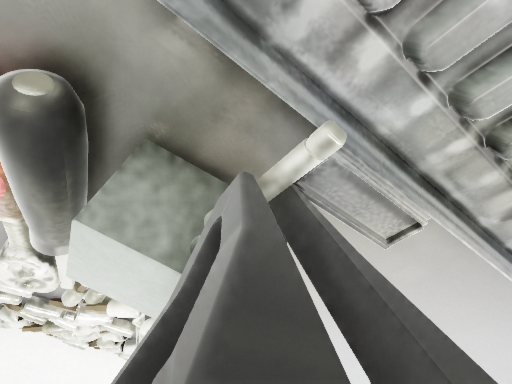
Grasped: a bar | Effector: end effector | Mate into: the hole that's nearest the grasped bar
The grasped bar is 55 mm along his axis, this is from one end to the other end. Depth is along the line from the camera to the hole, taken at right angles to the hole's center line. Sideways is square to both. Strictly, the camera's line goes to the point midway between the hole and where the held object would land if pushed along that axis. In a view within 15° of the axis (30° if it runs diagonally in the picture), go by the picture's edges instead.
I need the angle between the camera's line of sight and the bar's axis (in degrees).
37°
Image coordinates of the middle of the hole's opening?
(213, 252)
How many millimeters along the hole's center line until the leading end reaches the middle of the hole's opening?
1.7 mm
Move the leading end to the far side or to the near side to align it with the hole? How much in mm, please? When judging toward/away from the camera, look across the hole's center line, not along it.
Near side, 7.9 mm
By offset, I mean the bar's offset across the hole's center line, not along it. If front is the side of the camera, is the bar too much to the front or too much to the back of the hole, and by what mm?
Too much to the back, 7.9 mm.
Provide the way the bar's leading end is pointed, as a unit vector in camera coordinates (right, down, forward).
[-0.54, 0.46, 0.70]
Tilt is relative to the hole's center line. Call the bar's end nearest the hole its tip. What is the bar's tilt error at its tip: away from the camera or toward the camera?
The tip is off by 2° away from the camera.
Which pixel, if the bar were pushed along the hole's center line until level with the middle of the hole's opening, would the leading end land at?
(215, 229)
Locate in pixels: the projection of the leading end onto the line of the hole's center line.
(215, 250)
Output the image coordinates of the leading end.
(217, 227)
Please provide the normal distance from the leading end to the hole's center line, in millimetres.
8.8 mm
